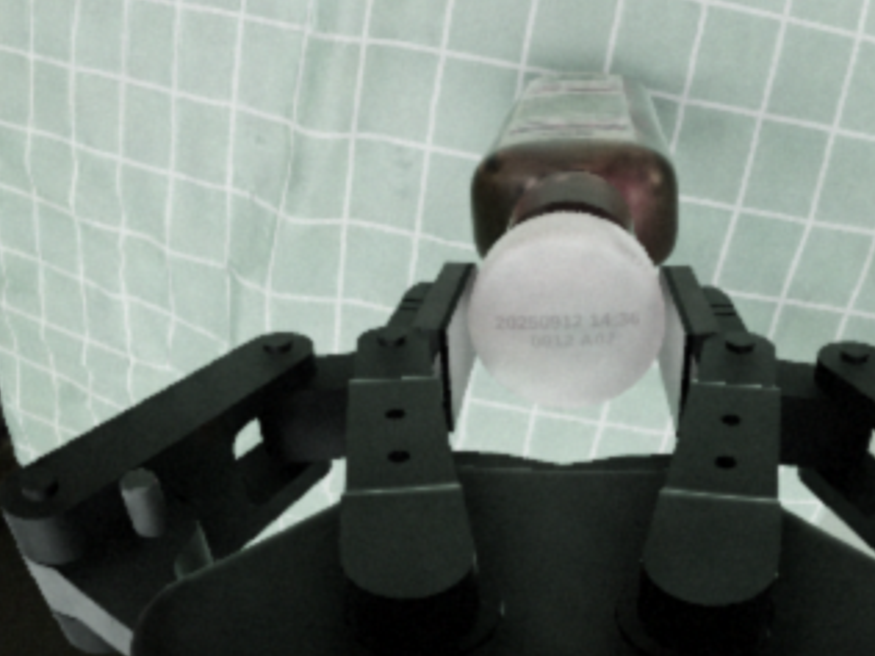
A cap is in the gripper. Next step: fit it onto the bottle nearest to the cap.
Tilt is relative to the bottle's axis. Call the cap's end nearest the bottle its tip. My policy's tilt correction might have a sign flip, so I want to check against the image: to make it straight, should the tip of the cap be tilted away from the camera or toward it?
The tip should be tilted toward the camera.
